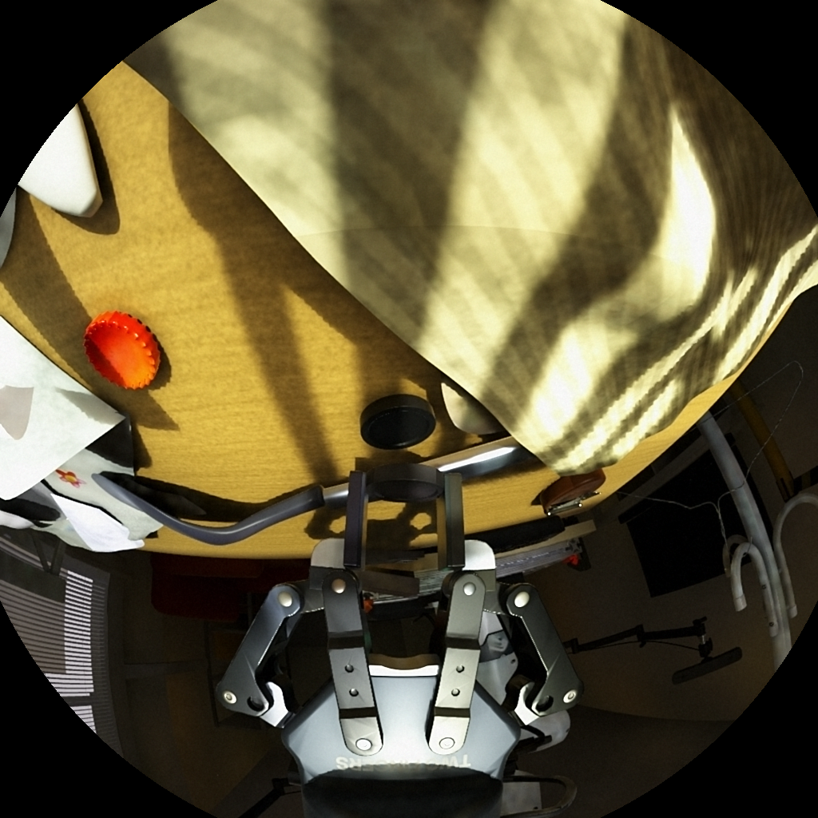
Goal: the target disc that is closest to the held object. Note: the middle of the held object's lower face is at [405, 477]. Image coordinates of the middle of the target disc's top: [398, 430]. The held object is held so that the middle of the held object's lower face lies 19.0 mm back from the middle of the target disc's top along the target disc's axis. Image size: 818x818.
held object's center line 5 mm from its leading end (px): [405, 489]
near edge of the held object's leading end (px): [401, 462]
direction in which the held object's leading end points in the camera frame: [0.01, -0.85, 0.53]
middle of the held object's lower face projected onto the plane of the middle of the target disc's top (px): [398, 438]
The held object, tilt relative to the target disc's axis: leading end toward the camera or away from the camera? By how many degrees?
toward, 5 degrees
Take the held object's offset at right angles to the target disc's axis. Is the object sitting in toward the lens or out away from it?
out
